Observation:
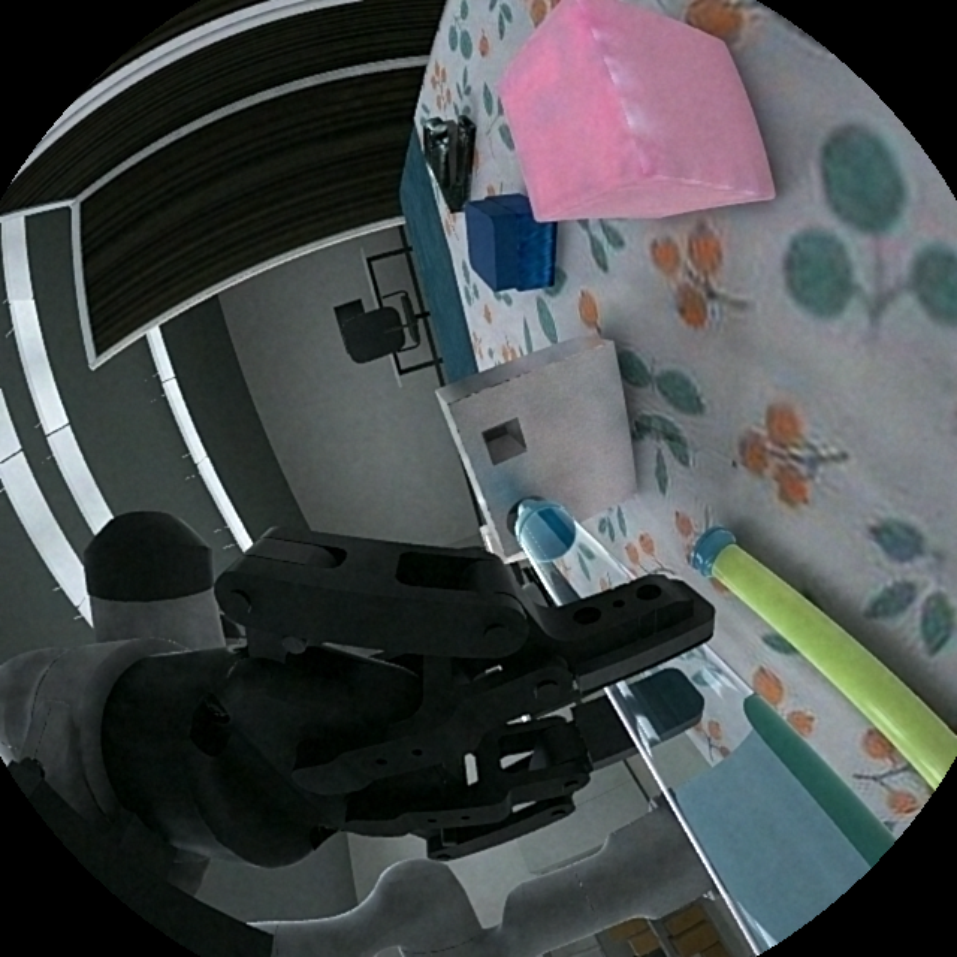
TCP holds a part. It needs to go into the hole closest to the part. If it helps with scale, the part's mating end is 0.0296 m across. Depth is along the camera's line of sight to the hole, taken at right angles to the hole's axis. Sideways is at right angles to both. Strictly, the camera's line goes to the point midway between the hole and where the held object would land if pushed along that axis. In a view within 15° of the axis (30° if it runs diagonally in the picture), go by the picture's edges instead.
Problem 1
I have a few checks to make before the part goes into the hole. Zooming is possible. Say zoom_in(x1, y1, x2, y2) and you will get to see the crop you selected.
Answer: zoom_in(420, 430, 640, 650)
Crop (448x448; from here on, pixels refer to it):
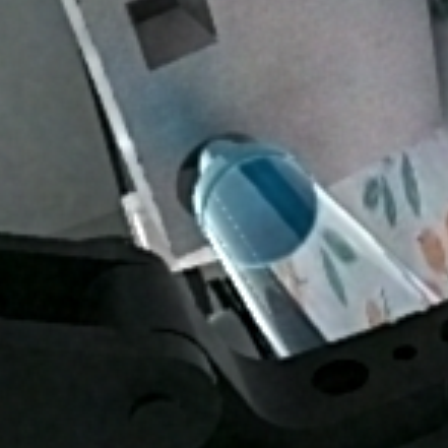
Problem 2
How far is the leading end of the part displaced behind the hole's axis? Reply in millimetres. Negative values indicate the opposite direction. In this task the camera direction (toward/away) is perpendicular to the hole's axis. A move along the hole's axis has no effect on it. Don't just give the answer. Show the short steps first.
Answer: Leading end at [219, 159], hole at [223, 177]
Gap along the axis ≈ 1.8 mm
Pushed straight in, it lands at [217, 156]
Its miss has a component of 20.1 px toward the viewer
Scale that way ≈ 2.54 px/mm
Offset = 20.1 / 2.54 = 7.9 mm
So: -7.9
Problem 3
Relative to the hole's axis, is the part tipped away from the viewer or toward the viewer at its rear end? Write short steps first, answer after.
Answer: If it were straight, the part would be seen about 37° from end-on
It's seen about 22° from end-on
Its rear end leans 37 - 22 = 15° toward the viewer, so its leading end points away from the viewer
So: Toward
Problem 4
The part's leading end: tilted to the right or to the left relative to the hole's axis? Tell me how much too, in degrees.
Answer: 0°
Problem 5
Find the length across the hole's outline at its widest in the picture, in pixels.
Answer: 100 px
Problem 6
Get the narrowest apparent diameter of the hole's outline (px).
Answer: 78 px
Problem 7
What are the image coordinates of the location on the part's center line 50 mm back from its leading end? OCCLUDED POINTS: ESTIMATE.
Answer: [267, 219]
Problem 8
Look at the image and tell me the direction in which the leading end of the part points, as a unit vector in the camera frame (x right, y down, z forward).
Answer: [-0.12, -0.22, 0.97]
